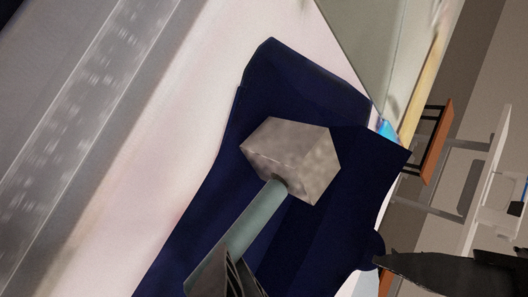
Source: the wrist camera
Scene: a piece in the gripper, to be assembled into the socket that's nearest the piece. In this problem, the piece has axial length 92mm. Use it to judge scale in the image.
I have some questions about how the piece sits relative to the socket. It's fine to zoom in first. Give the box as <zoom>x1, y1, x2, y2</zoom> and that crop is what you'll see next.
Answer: <zoom>200, 140, 310, 250</zoom>
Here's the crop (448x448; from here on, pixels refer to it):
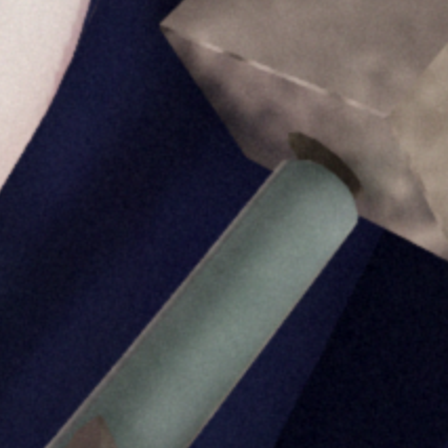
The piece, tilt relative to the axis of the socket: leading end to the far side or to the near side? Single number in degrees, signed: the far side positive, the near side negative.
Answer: 1.8
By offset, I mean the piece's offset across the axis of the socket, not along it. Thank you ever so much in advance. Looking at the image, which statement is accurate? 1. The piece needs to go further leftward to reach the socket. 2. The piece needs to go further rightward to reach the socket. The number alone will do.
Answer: 1
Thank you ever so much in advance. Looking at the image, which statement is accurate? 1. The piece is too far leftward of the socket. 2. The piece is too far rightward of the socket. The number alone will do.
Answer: 2
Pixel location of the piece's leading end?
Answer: (328, 181)
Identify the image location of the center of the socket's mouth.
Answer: (325, 165)
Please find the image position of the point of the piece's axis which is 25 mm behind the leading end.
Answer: (244, 286)
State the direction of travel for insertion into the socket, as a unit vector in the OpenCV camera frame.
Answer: [0.64, -0.68, 0.36]
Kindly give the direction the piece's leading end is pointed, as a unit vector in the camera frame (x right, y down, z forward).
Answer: [0.62, -0.68, 0.39]
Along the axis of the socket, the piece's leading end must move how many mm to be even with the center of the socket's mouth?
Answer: 2.3 mm
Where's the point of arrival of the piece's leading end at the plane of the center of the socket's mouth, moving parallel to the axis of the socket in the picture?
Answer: (335, 172)
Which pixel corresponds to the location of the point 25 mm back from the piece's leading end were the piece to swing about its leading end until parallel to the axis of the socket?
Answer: (242, 285)
